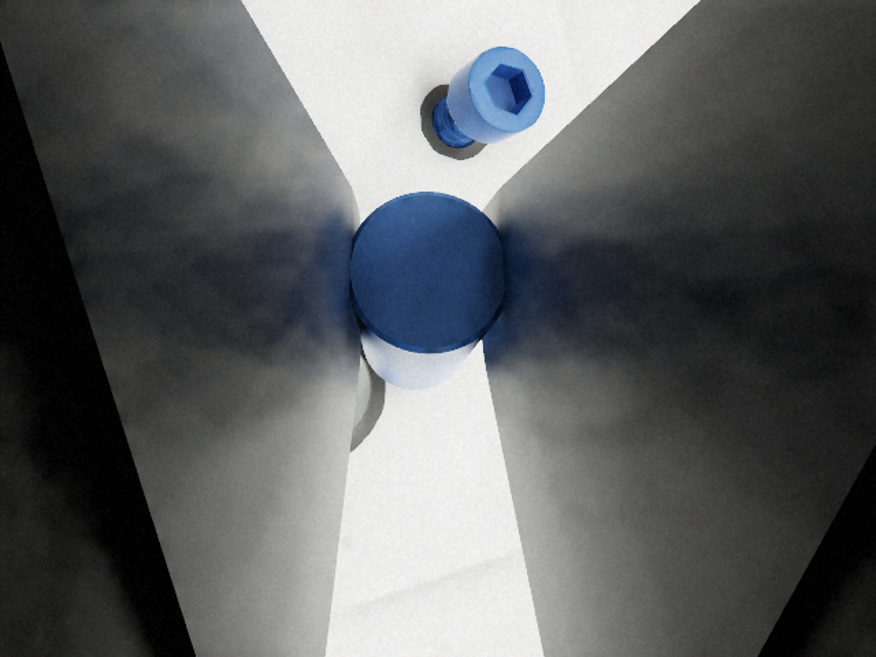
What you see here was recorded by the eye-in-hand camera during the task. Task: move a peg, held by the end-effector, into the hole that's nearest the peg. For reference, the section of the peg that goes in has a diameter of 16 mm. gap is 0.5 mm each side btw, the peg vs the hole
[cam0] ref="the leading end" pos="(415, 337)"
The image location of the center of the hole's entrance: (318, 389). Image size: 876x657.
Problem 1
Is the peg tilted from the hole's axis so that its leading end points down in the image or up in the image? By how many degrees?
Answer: 5.7 deg down
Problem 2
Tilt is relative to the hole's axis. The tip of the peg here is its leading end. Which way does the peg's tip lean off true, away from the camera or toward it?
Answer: Away
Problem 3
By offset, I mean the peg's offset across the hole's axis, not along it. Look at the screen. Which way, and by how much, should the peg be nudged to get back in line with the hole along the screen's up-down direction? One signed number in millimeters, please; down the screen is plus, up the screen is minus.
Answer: +7.5 mm
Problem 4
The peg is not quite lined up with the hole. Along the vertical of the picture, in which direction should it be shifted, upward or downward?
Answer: Downward
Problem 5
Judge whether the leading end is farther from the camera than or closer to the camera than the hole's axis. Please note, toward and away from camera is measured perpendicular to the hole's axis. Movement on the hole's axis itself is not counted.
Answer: farther
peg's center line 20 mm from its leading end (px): (419, 318)
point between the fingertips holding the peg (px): (413, 246)
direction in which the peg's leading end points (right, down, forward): [-0.05, 0.14, 0.99]
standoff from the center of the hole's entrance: 0.56 cm
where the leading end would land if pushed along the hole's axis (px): (401, 339)
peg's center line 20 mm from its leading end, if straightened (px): (471, 333)
